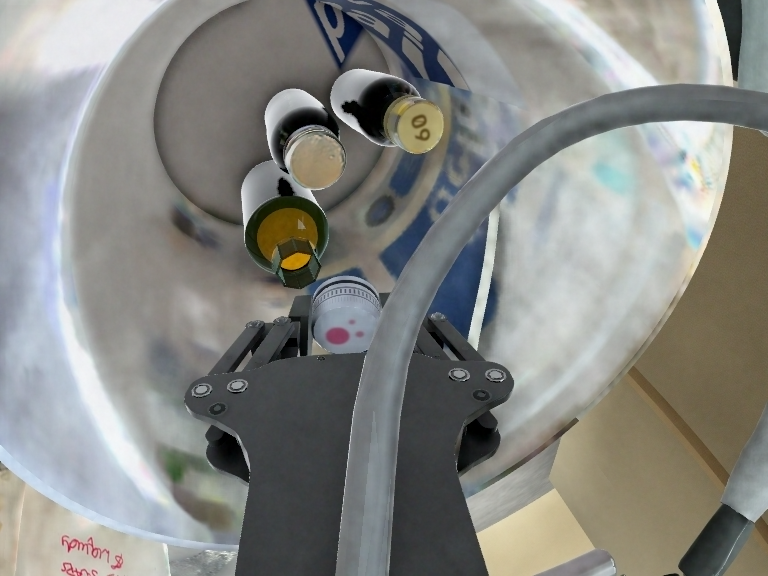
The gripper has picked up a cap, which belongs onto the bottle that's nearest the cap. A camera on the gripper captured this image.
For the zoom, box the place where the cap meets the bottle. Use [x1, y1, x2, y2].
[240, 160, 410, 330]
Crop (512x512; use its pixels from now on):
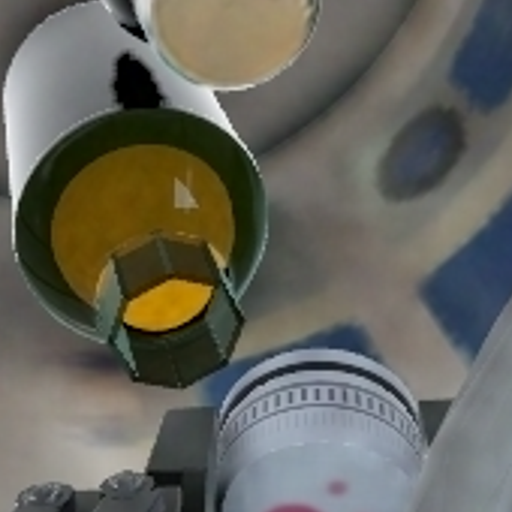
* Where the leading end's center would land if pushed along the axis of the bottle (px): x=263, y=307

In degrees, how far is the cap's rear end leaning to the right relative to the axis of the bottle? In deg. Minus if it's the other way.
-15

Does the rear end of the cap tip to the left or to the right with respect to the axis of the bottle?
Left
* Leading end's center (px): x=319, y=430
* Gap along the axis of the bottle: 34.6 mm
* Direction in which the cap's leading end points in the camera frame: [-0.09, -0.60, 0.79]

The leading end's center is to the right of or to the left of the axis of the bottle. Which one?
Right
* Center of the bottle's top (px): x=177, y=332
